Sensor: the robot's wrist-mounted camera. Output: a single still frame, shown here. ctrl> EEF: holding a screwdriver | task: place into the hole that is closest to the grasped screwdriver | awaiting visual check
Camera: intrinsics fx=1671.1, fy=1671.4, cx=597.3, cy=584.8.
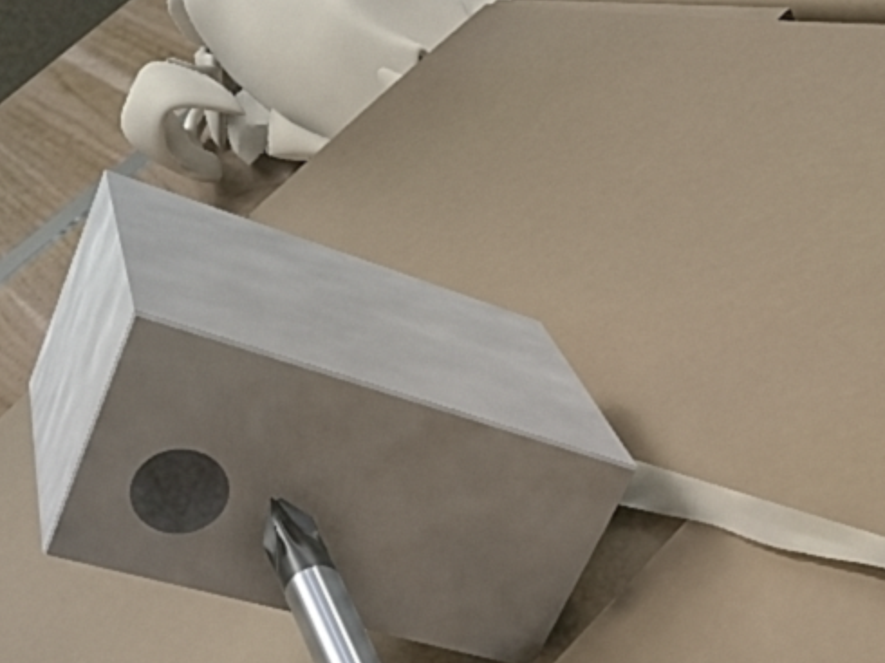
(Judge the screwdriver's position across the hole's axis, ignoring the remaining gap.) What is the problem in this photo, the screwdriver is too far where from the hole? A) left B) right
B
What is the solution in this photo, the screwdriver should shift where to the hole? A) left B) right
A
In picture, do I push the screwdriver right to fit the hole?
No
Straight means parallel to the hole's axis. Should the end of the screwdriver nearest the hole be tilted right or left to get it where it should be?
right
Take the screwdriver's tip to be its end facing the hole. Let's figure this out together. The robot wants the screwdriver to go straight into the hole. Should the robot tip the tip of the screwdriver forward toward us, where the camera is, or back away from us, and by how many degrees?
Back away from us, 11.6 degrees.
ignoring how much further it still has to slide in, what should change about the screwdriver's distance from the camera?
make it closer
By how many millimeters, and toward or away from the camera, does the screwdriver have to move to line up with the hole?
2.5 mm toward the camera.
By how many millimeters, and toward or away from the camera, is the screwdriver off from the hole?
2.5 mm away from the camera.
